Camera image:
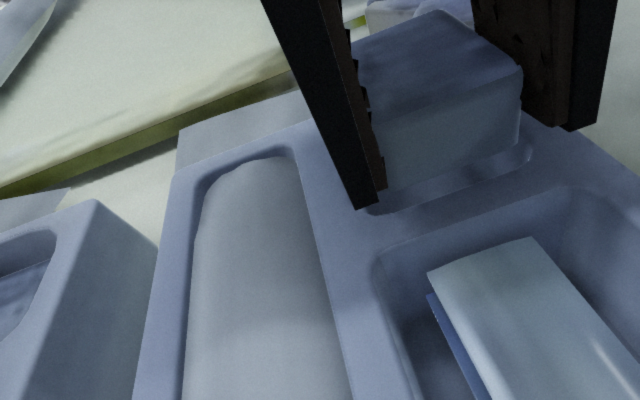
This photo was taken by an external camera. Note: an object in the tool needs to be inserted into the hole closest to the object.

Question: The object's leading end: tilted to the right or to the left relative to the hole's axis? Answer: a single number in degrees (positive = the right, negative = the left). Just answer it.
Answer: -1
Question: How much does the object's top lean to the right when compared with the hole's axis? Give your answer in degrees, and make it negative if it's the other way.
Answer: 1
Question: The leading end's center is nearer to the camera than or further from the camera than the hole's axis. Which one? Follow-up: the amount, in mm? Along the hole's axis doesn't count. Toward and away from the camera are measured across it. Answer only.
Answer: 1.5 mm nearer
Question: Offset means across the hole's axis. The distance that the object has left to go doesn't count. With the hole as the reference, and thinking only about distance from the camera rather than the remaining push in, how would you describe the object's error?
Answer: Closer to the camera than the target
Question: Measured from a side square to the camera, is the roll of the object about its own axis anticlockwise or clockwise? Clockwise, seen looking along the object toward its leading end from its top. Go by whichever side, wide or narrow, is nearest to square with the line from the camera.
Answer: Anticlockwise
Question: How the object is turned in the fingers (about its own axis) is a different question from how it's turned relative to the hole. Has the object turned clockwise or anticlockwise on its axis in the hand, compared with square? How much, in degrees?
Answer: 1° anticlockwise
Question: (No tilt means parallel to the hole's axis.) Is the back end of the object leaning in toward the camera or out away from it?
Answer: toward
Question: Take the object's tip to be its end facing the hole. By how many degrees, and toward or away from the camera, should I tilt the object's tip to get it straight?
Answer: 2 degrees, toward the camera.
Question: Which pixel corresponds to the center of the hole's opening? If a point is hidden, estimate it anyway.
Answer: (418, 139)
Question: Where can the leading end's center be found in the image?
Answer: (419, 130)
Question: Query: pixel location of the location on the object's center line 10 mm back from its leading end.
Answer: (413, 91)
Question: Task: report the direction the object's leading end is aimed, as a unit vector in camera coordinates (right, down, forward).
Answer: [0.29, 0.66, 0.70]
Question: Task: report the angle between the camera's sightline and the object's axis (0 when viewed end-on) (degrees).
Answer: 52
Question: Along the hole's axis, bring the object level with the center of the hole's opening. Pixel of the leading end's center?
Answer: (421, 143)
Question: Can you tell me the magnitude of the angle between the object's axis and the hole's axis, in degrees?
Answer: 3
